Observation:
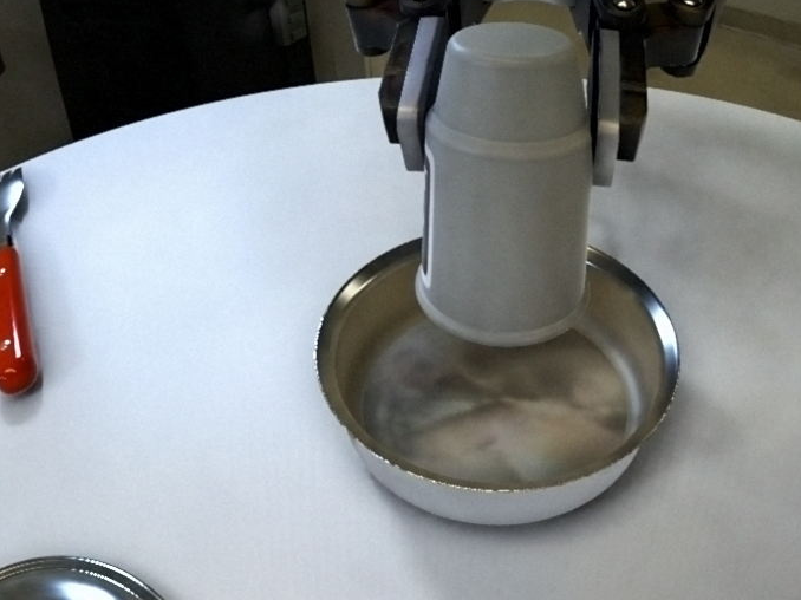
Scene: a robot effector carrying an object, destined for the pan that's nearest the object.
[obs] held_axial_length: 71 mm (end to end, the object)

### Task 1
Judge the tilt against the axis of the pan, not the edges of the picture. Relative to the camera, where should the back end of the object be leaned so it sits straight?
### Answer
Toward the camera

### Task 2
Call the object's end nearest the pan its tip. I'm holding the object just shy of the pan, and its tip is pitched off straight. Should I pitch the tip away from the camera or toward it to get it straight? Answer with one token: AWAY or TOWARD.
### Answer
AWAY

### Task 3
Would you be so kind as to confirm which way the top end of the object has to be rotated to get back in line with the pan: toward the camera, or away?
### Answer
Toward

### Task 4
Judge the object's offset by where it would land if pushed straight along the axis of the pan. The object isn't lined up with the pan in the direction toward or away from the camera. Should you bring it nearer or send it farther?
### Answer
Nearer
